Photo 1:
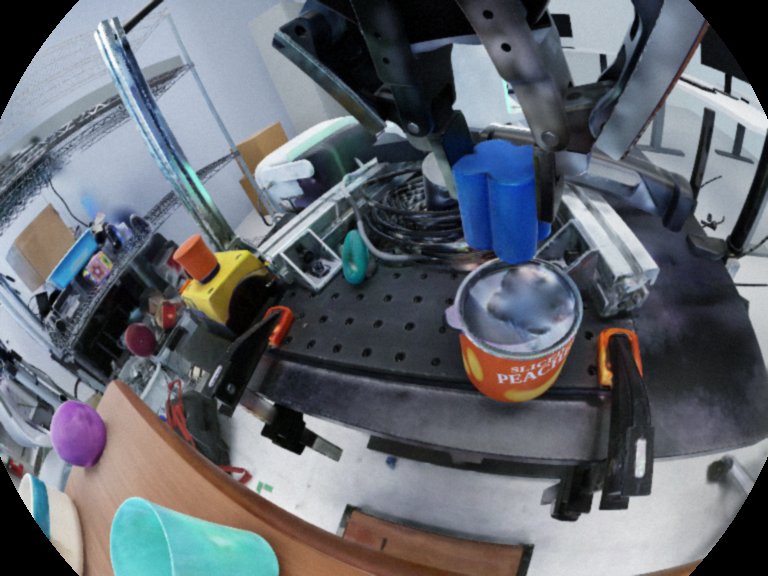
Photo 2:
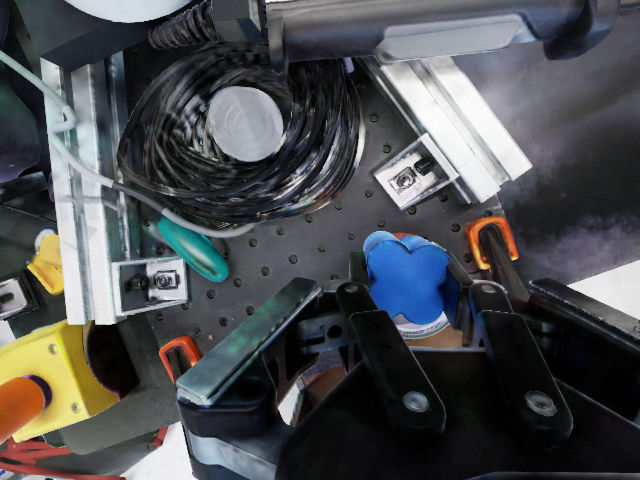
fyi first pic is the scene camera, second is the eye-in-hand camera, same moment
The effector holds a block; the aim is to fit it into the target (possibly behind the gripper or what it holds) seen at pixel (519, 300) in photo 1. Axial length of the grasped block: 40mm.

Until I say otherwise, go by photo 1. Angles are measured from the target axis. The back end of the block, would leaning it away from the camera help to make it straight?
Yes
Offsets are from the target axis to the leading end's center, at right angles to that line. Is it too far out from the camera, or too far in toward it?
Too far out from the camera, 23.0 mm.
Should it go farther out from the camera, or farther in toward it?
Farther in toward the camera, 23.0 mm.
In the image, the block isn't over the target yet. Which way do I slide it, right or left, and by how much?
Right, 6.6 mm
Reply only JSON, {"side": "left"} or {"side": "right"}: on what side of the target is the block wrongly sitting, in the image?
{"side": "left"}
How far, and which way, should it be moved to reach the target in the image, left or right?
6.6 mm right
